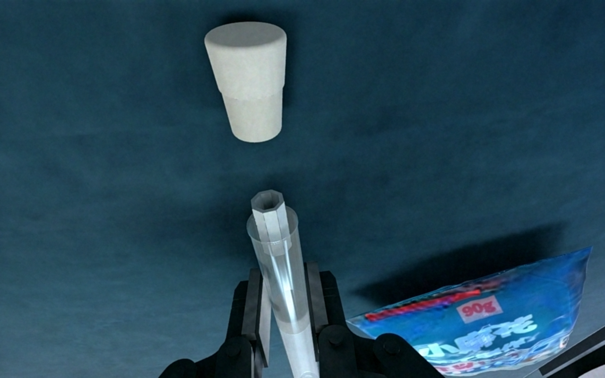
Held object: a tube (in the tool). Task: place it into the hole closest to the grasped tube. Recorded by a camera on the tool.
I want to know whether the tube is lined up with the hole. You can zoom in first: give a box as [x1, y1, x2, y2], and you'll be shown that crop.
[150, 90, 390, 330]
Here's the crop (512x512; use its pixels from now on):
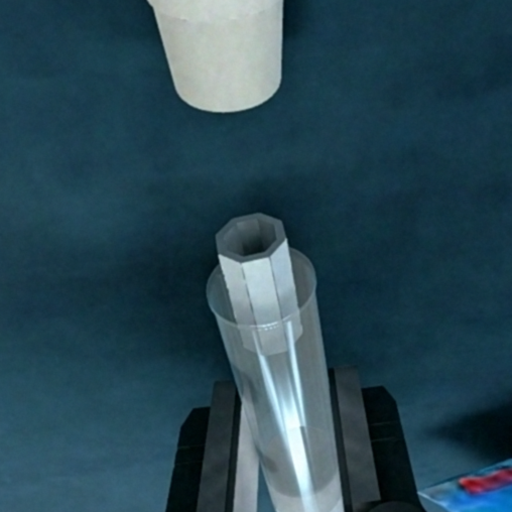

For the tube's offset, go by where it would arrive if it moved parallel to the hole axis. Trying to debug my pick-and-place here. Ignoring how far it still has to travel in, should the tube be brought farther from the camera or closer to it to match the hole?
Farther

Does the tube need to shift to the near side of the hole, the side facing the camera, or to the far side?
far

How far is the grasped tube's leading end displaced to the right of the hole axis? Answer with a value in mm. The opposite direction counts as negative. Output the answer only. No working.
0

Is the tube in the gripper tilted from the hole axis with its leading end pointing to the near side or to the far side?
Far side

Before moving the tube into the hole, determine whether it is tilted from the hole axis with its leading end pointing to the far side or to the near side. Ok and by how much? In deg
3.8° to the far side

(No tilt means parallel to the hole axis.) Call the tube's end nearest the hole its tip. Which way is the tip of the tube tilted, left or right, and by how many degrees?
Left, 4.4 degrees

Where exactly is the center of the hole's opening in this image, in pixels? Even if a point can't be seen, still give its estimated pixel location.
(228, 84)

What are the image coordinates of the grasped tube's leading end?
(250, 237)

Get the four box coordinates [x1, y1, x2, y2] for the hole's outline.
[182, 59, 274, 110]

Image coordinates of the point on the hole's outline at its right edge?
(275, 79)

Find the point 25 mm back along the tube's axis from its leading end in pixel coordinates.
(271, 332)

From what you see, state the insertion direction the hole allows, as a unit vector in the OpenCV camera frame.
[0.00, -0.72, -0.69]

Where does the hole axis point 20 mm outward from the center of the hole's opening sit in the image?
(241, 189)

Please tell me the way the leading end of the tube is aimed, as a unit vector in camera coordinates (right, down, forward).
[-0.09, -0.75, -0.65]

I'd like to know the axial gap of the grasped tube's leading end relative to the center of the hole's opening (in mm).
28

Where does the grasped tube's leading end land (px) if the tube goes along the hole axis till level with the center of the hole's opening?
(233, 94)

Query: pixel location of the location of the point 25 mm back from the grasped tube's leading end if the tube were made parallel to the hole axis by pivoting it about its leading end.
(261, 327)
